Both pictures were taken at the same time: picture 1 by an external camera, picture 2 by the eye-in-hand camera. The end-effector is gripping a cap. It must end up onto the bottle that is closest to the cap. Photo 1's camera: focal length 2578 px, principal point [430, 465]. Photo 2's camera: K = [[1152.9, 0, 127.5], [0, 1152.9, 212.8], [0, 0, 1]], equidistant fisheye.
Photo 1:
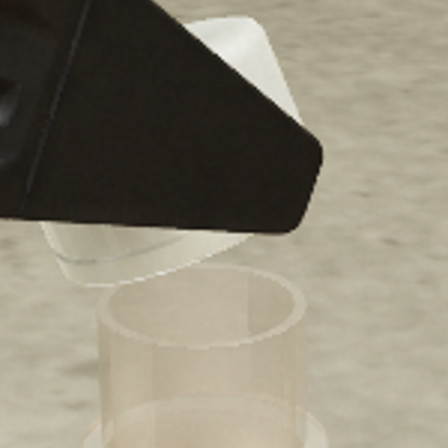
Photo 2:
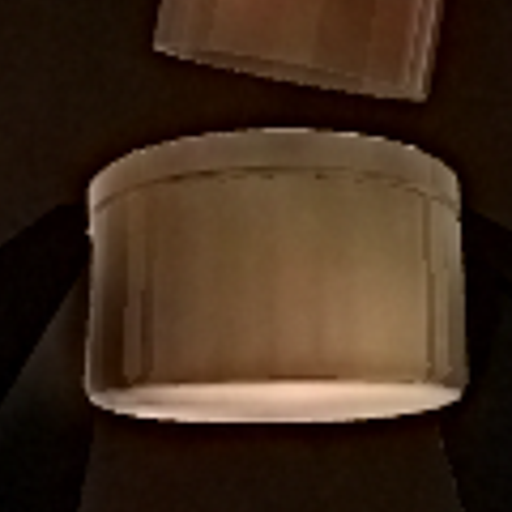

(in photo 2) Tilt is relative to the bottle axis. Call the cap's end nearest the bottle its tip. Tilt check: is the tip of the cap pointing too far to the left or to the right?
left

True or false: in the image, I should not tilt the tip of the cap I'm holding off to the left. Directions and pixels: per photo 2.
True

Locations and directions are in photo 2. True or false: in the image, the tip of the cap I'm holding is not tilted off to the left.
False

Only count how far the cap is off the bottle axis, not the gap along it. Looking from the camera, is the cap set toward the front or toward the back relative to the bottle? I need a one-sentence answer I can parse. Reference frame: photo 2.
It is set toward the front.

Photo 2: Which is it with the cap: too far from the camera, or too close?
Too close to the camera, 0.6 mm.

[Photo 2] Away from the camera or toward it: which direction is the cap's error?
Toward the camera.

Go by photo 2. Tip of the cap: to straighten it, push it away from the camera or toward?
Toward

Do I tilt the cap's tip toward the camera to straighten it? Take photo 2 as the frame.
Yes.

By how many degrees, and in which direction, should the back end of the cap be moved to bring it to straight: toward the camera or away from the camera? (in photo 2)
19°, away from the camera
